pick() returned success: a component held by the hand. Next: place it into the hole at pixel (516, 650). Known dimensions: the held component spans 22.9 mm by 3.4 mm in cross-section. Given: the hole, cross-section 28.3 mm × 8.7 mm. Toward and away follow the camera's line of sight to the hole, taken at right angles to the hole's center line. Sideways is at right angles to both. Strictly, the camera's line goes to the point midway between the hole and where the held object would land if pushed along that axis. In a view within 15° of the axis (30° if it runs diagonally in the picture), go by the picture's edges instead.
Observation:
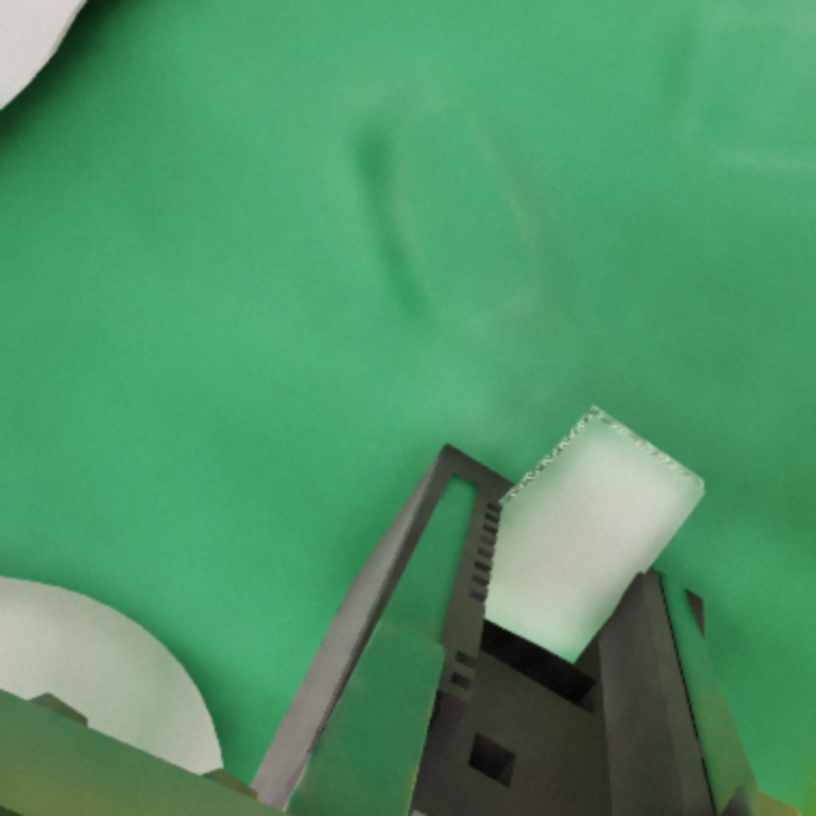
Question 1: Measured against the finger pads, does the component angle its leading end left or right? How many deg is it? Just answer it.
8.9° left

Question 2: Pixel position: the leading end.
(503, 620)

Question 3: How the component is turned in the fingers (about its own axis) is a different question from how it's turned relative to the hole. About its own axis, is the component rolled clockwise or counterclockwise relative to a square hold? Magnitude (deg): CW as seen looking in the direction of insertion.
6.5° counterclockwise

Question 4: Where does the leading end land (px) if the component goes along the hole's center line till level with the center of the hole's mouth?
(468, 666)

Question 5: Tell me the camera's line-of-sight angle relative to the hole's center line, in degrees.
55.7

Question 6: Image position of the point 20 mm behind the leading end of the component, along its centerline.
(587, 525)

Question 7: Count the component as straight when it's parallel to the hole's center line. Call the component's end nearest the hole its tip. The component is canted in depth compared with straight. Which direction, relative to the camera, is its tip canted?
Away from the camera

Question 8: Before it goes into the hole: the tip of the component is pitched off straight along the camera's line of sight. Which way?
Away from the lens

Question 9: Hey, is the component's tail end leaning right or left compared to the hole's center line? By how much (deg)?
3.3° right

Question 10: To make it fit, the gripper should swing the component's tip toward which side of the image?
Right

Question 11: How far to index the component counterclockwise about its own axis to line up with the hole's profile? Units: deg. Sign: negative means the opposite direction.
-7.1

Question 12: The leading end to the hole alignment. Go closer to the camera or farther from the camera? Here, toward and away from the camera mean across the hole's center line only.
farther

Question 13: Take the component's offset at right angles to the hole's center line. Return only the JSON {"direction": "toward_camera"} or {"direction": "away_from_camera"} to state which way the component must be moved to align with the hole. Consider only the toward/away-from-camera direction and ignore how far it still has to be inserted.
{"direction": "away_from_camera"}

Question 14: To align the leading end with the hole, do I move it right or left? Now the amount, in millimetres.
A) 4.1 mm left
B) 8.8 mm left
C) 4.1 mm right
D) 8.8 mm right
C

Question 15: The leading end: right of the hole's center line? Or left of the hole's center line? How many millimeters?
4.1 mm left

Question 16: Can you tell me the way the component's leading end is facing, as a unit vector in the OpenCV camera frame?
[-0.57, 0.71, 0.42]

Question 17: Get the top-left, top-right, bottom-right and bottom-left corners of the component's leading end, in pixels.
(433, 574), (572, 649), (571, 665), (430, 590)

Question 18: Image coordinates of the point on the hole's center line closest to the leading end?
(550, 606)
